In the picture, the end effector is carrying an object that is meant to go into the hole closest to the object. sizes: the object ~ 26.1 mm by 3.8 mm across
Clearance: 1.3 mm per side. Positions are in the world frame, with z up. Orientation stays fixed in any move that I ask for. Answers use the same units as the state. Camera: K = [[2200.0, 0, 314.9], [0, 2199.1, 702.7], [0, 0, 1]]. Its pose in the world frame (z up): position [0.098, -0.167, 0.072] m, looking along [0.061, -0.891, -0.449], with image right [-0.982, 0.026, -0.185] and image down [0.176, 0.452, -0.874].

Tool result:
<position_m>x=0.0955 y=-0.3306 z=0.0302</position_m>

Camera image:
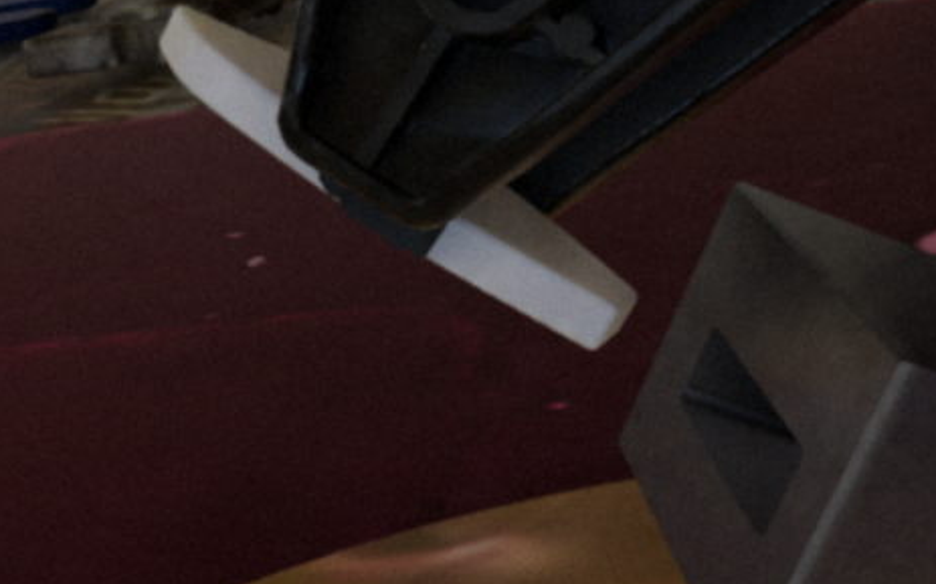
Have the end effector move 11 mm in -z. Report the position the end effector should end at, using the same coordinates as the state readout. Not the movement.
x=0.0955 y=-0.3306 z=0.0192

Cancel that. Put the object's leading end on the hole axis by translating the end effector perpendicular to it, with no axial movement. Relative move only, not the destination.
x=0.0006 y=0.0109 z=-0.0010
